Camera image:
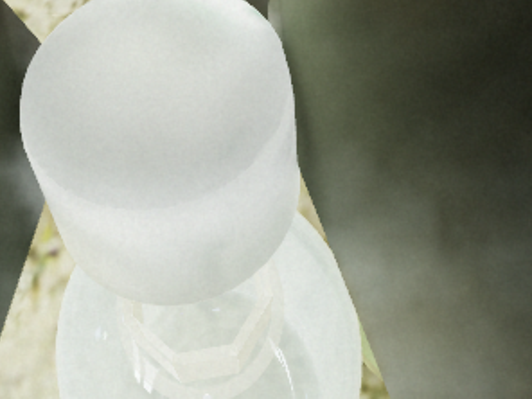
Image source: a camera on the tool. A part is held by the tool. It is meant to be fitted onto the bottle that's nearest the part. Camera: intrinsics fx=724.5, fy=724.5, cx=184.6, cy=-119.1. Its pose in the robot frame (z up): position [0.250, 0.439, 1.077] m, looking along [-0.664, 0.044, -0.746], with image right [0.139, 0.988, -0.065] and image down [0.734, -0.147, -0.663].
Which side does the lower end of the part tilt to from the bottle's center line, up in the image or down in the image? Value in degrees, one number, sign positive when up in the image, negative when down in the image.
-10

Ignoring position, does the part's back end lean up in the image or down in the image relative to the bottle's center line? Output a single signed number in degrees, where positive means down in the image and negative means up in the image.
-10

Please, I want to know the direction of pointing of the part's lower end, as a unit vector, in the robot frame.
[0.18, 0.03, -0.98]

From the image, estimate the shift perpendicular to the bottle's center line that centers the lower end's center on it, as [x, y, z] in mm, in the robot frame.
[2.9, -0.2, 0.0]

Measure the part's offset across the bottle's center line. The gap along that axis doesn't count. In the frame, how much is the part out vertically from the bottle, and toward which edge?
2.9 mm, toward the top edge

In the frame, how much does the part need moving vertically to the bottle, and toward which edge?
2.9 mm, toward the bottom edge

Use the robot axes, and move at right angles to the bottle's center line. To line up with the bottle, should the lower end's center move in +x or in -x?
+x

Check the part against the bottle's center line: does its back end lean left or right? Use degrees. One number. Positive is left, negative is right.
3

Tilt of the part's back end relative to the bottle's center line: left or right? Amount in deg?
Left, 3°

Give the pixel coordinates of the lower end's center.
(176, 174)

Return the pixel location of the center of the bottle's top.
(193, 274)

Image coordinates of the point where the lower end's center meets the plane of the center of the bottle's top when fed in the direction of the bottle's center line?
(192, 253)

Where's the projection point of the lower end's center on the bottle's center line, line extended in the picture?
(177, 200)

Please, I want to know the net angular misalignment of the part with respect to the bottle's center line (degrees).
11°
